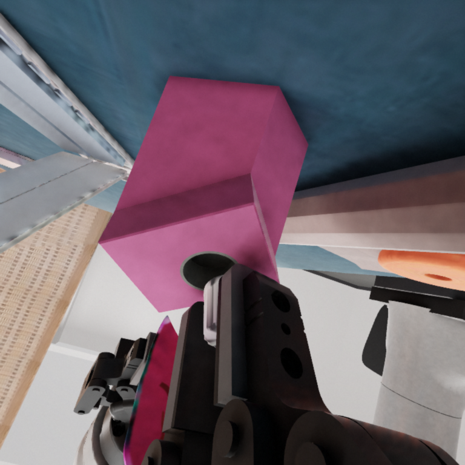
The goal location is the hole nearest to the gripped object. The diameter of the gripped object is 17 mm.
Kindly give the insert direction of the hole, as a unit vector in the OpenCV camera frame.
[-0.01, -0.65, 0.76]

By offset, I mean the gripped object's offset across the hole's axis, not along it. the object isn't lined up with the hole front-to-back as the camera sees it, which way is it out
back, away from the camera

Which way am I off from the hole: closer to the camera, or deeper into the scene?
Deeper into the scene.

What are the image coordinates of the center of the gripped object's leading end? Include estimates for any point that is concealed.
[228, 291]

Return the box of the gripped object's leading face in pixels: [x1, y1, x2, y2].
[203, 274, 251, 307]

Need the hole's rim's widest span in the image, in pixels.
55 px

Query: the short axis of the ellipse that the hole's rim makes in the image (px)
36 px

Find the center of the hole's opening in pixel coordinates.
[210, 272]

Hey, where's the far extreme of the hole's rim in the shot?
[210, 290]

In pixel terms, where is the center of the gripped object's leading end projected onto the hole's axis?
[210, 280]

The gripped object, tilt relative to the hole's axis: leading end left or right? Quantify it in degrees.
Left, 1°

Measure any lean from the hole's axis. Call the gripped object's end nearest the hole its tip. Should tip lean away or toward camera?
toward

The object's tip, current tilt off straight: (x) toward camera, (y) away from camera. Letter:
y

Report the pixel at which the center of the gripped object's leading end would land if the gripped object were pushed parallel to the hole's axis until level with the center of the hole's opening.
[228, 284]

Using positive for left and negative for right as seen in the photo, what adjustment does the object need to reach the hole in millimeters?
+6.2 mm

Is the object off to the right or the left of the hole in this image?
The right
